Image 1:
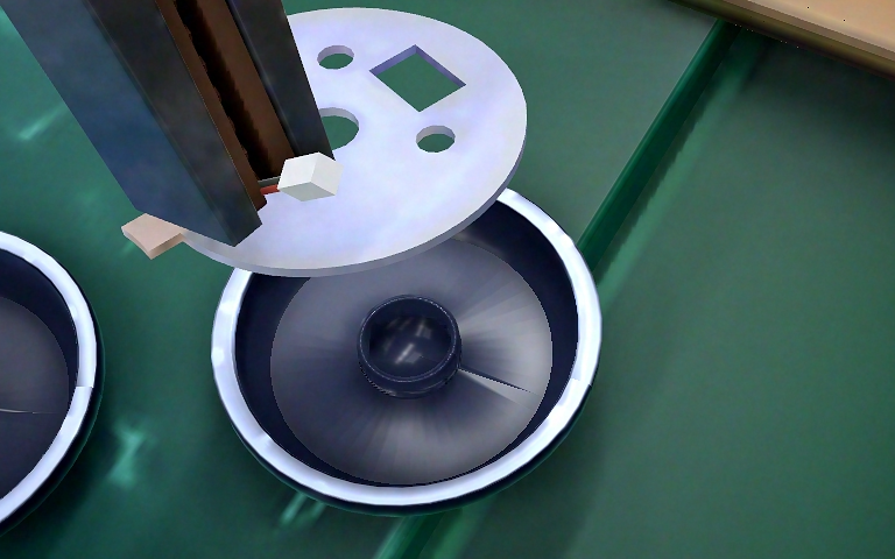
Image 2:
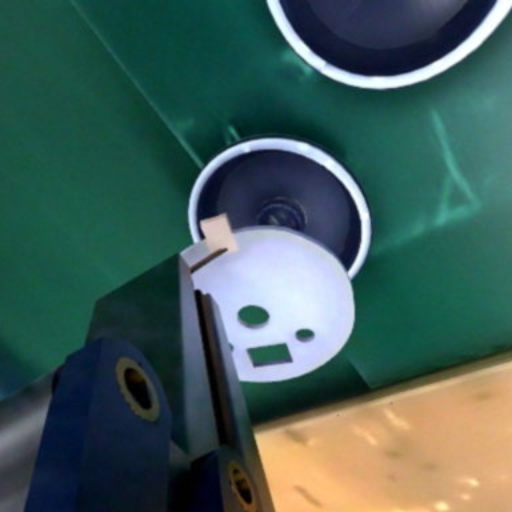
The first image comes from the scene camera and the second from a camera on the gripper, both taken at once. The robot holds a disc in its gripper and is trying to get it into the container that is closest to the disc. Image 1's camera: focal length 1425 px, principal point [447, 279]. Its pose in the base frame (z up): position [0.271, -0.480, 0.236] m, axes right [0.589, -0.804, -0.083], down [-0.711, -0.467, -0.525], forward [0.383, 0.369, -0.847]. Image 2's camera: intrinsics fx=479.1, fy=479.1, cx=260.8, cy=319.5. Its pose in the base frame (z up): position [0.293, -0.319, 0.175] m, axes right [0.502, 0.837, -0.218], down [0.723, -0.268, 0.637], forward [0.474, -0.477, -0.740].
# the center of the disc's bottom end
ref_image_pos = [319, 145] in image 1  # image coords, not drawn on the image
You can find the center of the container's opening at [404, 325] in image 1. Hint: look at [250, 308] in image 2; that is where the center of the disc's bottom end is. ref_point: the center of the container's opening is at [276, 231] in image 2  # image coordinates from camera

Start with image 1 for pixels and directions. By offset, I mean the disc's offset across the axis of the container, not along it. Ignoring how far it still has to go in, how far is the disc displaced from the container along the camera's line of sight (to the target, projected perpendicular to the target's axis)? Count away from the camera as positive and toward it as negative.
+1.6 mm
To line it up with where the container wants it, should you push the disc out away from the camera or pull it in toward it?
Pull in
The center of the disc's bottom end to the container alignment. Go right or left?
right
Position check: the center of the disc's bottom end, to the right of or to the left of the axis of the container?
left
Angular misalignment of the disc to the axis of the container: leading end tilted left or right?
left
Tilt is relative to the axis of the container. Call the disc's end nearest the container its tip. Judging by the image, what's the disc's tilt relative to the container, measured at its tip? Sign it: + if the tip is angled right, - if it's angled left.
-3°
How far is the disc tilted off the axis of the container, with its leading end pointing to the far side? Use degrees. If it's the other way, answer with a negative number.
-9
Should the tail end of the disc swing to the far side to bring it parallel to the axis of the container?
no
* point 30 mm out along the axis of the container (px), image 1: [383, 227]
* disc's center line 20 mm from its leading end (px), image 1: [297, 34]
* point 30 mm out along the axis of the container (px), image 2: [257, 280]
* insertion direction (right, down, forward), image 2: [0.22, -0.64, 0.74]
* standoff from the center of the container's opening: 5.10 cm
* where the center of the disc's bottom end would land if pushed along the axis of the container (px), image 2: [284, 217]
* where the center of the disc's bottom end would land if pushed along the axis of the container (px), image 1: [366, 325]
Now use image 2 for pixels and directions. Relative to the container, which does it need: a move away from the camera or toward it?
away
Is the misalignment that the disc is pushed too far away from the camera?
No
